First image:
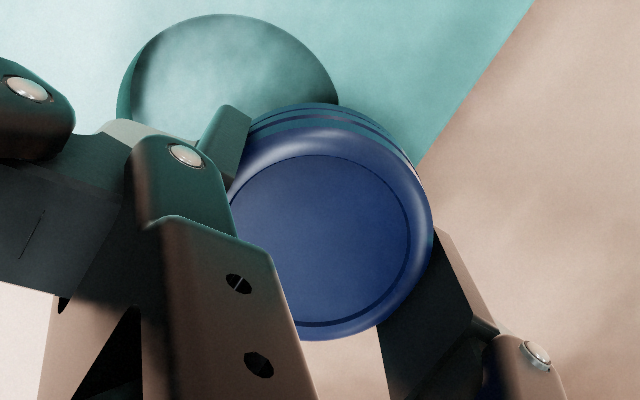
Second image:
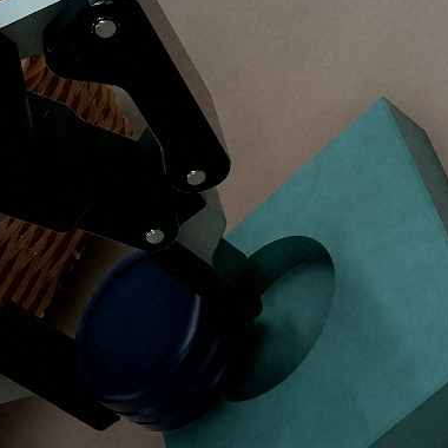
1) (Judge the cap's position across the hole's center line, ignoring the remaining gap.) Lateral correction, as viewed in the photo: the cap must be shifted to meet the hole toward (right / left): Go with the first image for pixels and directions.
Left
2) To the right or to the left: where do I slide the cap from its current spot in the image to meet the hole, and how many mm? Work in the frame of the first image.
To the left, 18.7 mm
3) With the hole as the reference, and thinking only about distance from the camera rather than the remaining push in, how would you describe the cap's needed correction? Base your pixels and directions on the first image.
Closer to the camera
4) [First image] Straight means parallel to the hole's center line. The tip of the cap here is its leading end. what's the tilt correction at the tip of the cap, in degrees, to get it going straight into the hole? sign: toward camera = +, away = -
+6°
